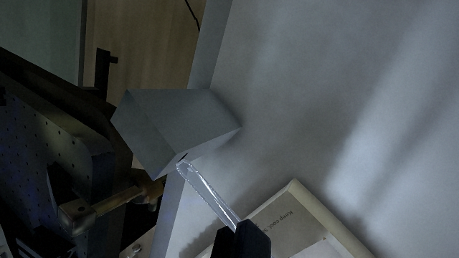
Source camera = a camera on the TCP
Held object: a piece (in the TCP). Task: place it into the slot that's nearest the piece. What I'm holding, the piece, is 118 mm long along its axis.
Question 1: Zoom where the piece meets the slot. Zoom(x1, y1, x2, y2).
zoom(140, 110, 240, 210)
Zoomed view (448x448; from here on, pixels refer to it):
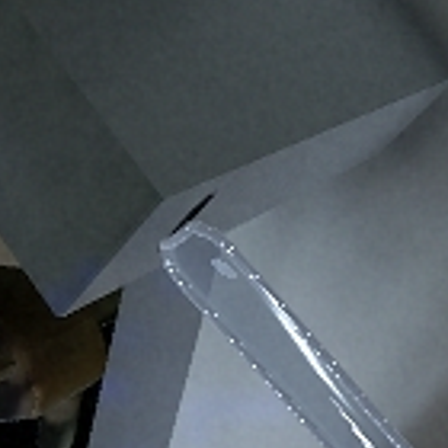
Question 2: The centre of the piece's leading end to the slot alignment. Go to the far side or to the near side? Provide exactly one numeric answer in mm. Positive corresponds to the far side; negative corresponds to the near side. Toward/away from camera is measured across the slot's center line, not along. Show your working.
Leading end at [173, 232], slot at [185, 221]
Gap along the axis ≈ 1.4 mm
Pushed straight in, it lands at [166, 223]
Its miss has a component of 10.4 px to the near side
Scale that way ≈ 1.77 px/mm
Offset = 10.4 / 1.77 = 5.9 mm
=> +5.9
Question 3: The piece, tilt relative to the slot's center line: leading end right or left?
left
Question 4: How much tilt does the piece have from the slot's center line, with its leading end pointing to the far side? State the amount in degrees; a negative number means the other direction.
-19
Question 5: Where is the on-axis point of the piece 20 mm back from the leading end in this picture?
[282, 354]
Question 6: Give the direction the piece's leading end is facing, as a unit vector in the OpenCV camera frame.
[-0.62, -0.77, -0.16]
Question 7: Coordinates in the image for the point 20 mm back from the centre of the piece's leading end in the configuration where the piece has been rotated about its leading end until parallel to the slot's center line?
[277, 370]
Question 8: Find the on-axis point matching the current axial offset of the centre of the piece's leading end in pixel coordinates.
[192, 230]
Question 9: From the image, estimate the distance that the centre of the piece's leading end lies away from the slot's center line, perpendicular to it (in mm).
6.2
